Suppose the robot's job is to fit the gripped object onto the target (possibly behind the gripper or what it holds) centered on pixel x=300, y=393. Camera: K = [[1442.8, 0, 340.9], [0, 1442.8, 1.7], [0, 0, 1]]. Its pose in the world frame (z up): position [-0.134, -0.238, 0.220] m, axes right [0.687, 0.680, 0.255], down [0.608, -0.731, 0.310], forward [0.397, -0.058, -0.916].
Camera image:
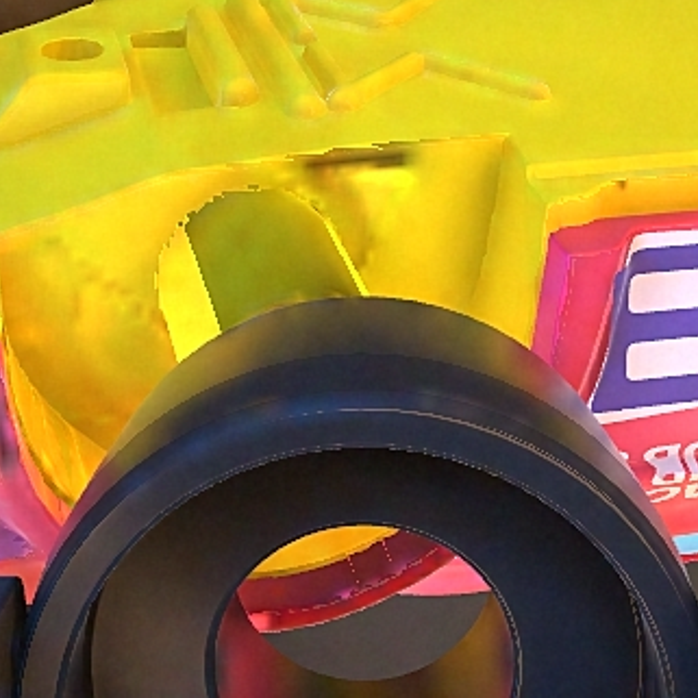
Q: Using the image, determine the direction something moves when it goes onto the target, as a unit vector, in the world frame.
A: [0.00, 0.00, -1.00]

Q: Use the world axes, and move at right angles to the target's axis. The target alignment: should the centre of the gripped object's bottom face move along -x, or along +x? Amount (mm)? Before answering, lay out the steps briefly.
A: Move right ≈ 0.2 mm, along [0.45, 0.89, 0.00]
Move to the far side ≈ -2.2 mm, along [0.89, -0.45, 0.00]
x: 0.2 × 0.45 + -2.2 × 0.89 = -1.9 mm
Final answer: 1.9 mm -x

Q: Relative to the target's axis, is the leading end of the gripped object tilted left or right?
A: Right

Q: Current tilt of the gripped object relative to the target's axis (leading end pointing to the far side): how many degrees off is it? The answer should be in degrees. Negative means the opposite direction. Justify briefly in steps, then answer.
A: Leading end at [363, 555]
10 mm back along its center line: [363, 626]
If it were straight, that would be at [399, 644]
The difference has a component of 26.5 px to the near side
At about 10.29 px/mm, that's 26.5 / 10.29 = 2.6 mm
Its back end leans asin(2.6 / 10) = 15° that way, so its leading end points to the far side
Final answer: 15

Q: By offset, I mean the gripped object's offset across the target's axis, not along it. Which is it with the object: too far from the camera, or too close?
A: Too far from the camera, 2.2 mm.

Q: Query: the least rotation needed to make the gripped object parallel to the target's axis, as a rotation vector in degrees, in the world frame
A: [-3, 18, 0]

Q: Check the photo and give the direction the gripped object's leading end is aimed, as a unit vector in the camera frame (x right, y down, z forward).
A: [0.01, -0.14, 0.99]

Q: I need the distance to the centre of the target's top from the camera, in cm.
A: 14.0 cm

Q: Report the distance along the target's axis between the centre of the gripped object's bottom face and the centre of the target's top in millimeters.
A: 20.4 mm

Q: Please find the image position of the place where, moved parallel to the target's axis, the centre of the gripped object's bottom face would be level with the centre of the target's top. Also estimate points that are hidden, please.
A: [304, 412]
